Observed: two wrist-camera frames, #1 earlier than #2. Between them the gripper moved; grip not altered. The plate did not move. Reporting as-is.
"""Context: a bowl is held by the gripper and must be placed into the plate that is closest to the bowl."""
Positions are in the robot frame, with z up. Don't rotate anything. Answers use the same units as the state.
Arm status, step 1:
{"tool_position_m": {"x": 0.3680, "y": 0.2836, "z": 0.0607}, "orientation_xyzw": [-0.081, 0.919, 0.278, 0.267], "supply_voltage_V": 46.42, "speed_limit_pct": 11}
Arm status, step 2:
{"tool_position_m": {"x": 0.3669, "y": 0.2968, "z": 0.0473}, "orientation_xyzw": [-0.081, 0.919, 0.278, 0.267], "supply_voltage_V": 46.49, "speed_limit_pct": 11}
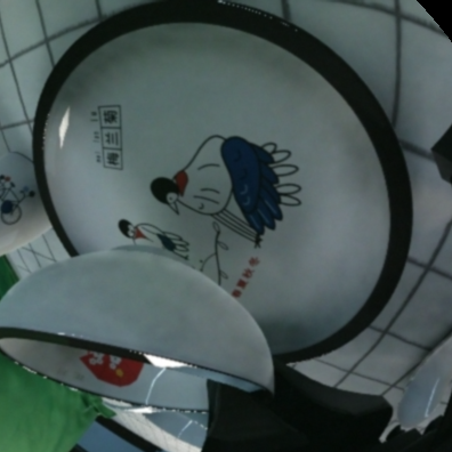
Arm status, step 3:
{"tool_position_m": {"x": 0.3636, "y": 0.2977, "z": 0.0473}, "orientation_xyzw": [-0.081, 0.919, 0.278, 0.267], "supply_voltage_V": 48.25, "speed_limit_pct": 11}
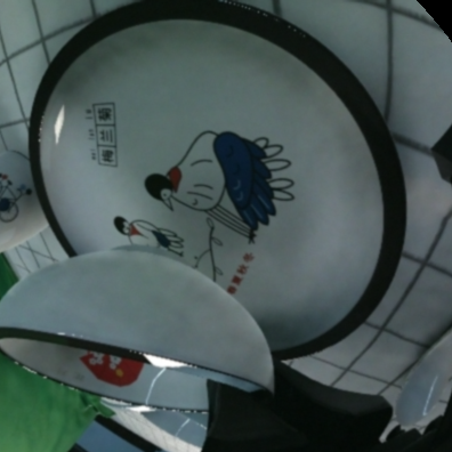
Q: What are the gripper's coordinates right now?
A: {"x": 0.3636, "y": 0.2977, "z": 0.0473}

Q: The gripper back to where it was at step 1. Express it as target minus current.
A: {"x": 0.0044, "y": -0.0141, "z": 0.0134}

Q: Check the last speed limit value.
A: 11%

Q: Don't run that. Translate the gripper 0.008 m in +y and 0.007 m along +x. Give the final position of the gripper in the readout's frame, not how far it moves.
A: {"x": 0.3706, "y": 0.3057, "z": 0.0473}

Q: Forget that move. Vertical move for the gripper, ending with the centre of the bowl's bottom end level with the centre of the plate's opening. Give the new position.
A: {"x": 0.3636, "y": 0.2977, "z": 0.0340}
